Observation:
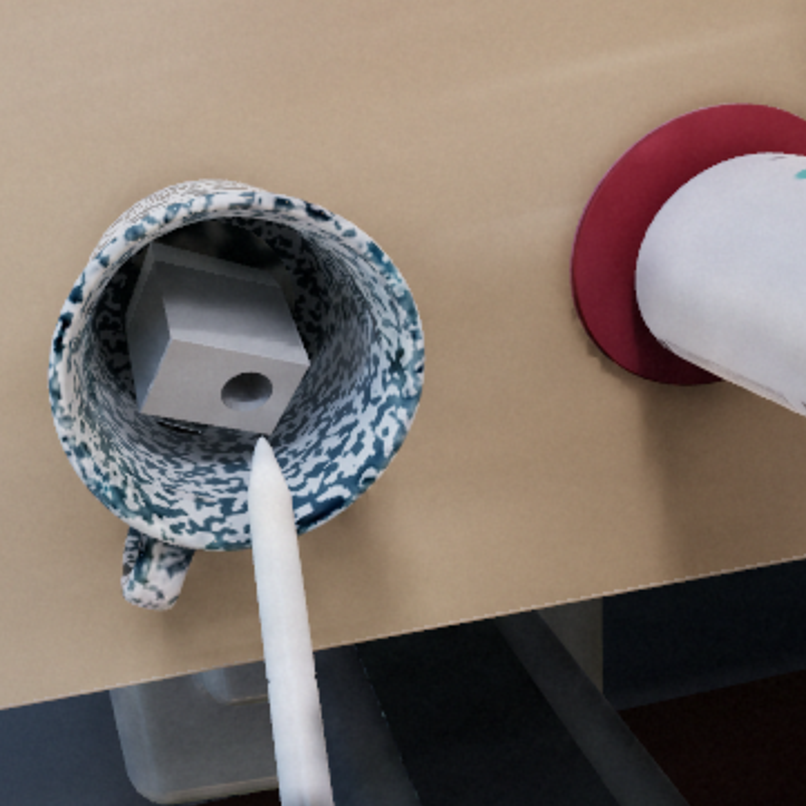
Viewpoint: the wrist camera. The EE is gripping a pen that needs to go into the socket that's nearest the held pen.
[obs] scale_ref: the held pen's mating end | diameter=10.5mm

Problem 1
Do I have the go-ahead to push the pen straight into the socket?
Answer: Not yet. Tilt the pen's back end 8.3 deg right and 17.6 deg closer to the camera, pivoting on its leading end. Move the pen 6.3 mm farther from the camera. Then guide it straight in.
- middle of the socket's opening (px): (246, 392)
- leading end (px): (261, 438)
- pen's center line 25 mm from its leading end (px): (273, 532)
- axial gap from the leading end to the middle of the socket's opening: 24.3 mm
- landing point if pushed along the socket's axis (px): (243, 375)
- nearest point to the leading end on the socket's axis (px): (265, 455)
